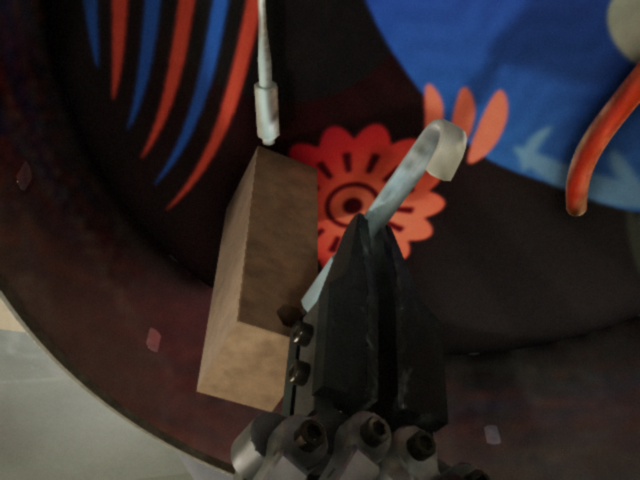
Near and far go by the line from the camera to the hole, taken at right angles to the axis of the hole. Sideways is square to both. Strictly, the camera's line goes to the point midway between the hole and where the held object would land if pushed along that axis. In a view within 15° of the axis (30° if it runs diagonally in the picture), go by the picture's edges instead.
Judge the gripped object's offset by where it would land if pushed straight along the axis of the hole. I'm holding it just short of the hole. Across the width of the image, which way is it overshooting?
To the right.
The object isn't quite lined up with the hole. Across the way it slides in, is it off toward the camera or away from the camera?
away
